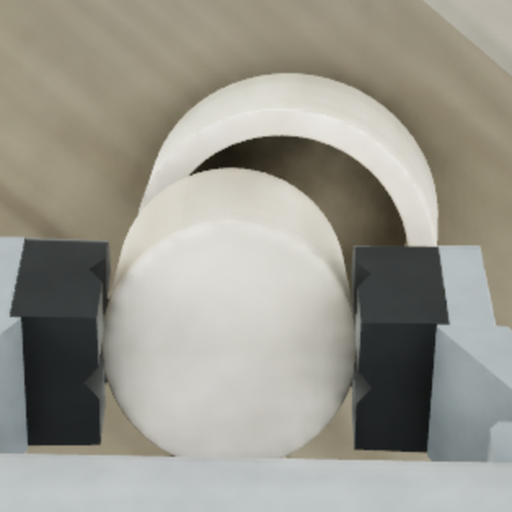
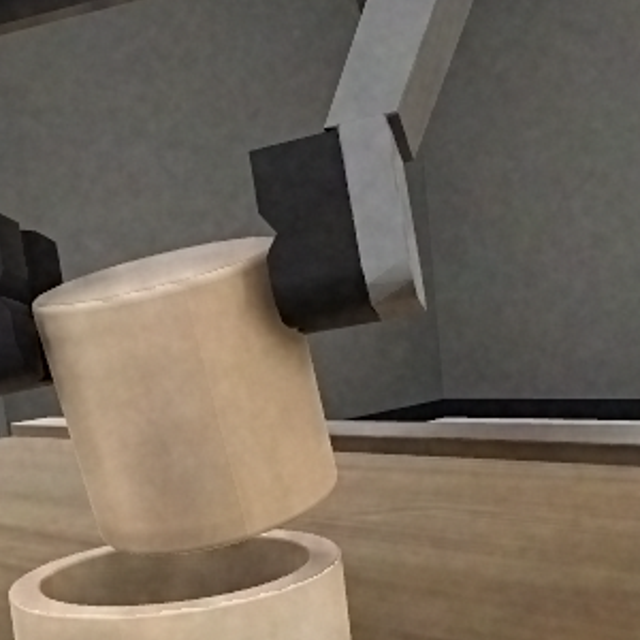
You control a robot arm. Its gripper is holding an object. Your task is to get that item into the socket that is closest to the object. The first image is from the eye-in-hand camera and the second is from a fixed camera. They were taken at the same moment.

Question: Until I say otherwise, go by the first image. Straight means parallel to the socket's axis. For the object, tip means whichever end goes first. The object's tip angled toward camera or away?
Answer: away
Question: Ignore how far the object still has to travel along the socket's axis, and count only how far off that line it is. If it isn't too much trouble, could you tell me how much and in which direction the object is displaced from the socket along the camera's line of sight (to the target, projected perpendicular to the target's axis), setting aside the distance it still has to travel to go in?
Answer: 1.6 mm away from the camera
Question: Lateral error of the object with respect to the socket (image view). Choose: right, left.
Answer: Left
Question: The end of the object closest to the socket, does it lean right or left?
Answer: It leans left.
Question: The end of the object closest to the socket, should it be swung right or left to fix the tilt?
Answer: It should be swung right.
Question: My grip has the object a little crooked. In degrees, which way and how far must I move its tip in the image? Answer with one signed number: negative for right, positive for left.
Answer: -4°
